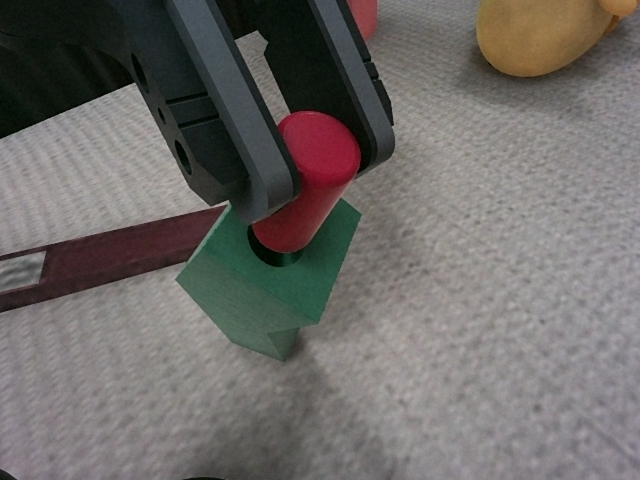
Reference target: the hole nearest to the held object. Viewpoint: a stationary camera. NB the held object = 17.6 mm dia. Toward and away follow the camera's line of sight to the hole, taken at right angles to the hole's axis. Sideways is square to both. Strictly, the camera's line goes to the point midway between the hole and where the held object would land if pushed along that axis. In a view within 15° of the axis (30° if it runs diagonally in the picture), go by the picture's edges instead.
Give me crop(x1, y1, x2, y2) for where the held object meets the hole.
crop(170, 120, 450, 400)
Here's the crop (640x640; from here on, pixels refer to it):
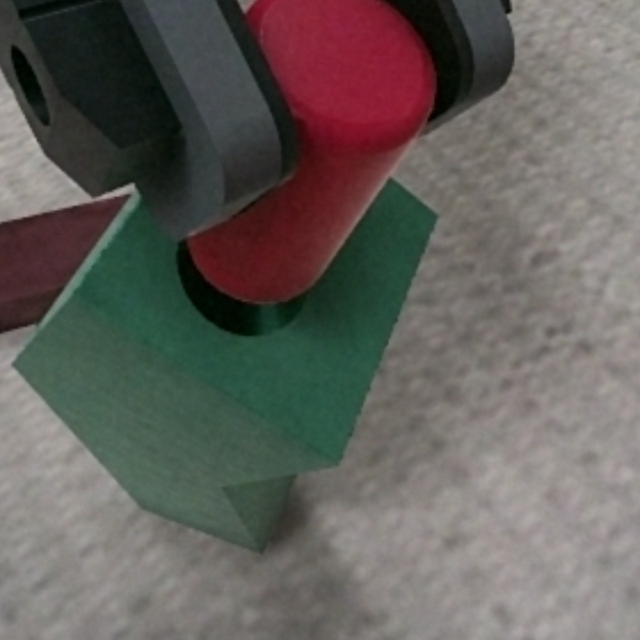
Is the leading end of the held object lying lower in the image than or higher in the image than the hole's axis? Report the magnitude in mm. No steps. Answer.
1.7 mm higher
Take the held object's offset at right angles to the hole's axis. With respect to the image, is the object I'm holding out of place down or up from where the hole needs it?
up
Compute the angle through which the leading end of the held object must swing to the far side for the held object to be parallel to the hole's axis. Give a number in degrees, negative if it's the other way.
-7
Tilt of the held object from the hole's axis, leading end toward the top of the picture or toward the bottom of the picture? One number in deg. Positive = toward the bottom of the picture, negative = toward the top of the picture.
13
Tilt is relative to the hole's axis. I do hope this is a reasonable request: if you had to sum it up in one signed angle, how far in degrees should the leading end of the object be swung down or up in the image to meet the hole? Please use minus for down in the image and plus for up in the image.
+13°
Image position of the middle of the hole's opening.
(246, 266)
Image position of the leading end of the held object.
(256, 241)
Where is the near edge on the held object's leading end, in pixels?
(203, 282)
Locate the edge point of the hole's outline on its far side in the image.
(293, 230)
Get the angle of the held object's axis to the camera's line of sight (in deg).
30
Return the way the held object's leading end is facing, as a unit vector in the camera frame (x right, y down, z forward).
[-0.31, 0.41, 0.86]
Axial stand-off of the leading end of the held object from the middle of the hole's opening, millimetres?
5.2 mm
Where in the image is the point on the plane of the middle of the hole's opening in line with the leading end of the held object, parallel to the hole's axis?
(239, 254)
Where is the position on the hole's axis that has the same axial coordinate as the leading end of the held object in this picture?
(264, 253)
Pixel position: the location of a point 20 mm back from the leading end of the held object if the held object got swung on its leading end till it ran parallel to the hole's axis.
(344, 175)
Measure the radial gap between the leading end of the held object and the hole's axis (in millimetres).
1.7
